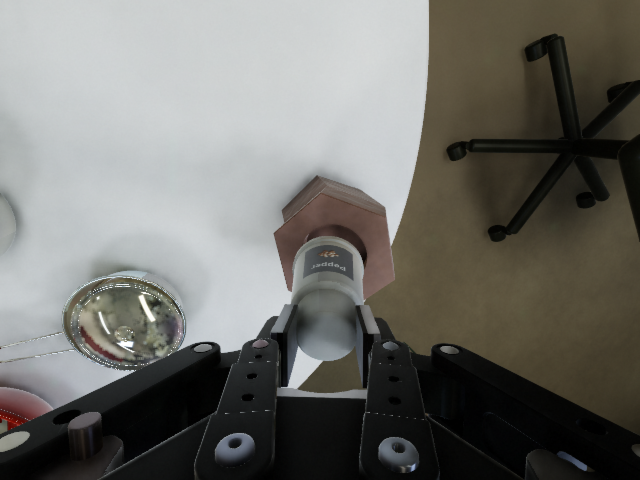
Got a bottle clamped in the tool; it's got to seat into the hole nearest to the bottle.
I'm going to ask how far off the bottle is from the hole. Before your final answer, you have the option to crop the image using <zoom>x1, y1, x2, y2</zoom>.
<zoom>240, 190, 410, 360</zoom>
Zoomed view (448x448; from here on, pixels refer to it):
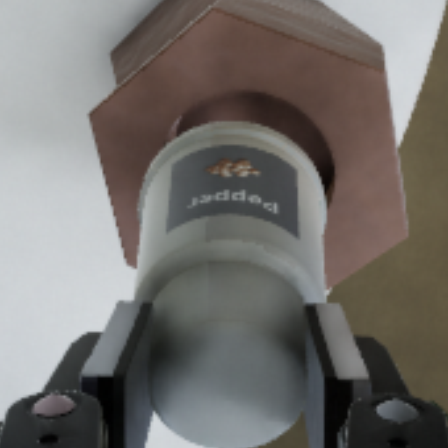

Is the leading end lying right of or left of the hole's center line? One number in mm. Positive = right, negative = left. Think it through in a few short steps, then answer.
Leading end at [232, 205], hole at [246, 175]
Gap along the axis ≈ 21.9 mm
Pushed straight in, it lands at [244, 173]
Its miss has a component of 2.0 px left
Scale that way ≈ 3.63 px/mm
Offset = 2.0 / 3.63 = 0.6 mm
So: -0.6

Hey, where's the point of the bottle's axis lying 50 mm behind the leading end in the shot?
[228, 320]

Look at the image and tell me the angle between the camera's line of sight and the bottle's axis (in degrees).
27°

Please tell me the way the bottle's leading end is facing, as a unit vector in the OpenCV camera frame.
[0.04, -0.37, 0.93]

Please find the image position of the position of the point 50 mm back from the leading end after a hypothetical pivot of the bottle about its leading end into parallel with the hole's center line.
[192, 309]
